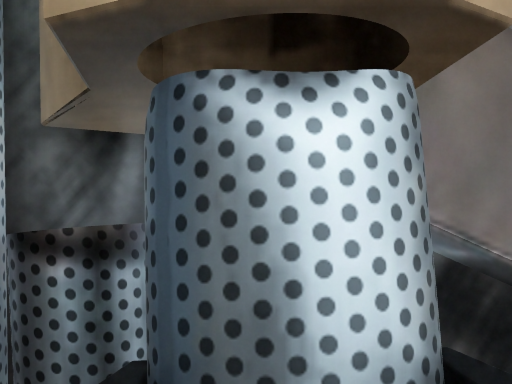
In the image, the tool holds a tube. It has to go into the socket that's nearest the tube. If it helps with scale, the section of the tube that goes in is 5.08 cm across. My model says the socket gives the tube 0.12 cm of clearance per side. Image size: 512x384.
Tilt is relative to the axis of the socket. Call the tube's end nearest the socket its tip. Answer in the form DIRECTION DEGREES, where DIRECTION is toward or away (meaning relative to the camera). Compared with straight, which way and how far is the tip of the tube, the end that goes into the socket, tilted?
away 2
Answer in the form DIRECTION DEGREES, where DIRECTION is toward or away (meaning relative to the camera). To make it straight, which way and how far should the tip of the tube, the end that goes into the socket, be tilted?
toward 2
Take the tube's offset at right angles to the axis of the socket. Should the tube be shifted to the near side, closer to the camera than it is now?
No
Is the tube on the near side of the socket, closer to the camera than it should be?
Yes
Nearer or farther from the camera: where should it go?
farther
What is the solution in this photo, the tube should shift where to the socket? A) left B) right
A
